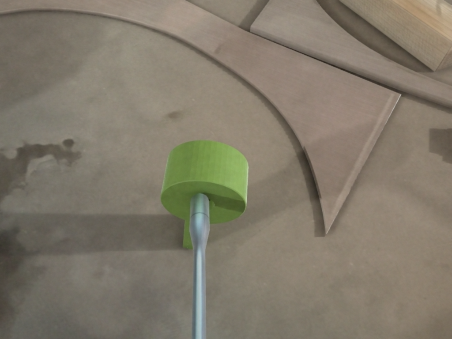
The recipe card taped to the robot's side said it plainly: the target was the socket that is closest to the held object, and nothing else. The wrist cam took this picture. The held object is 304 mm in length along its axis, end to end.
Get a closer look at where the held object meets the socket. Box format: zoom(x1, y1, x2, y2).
zoom(140, 170, 260, 290)
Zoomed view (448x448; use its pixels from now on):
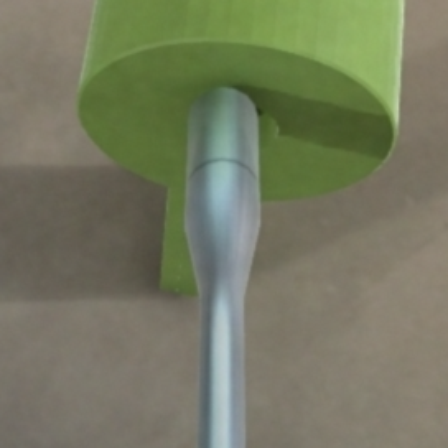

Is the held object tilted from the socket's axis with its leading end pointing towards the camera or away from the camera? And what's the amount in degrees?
Away, 20.4°

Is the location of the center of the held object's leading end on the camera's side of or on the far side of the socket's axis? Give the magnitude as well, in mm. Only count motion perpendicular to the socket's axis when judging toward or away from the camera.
Camera's side, 12.1 mm

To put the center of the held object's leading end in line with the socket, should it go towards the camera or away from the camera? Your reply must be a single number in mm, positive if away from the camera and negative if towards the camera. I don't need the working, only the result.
+12.1
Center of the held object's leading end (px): (223, 118)
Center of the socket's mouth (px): (236, 128)
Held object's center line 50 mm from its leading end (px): (220, 313)
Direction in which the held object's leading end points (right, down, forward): [-0.04, -0.58, 0.81]
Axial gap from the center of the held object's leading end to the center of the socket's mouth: 5.0 mm
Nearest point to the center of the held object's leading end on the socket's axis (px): (233, 150)
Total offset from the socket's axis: 12.4 mm
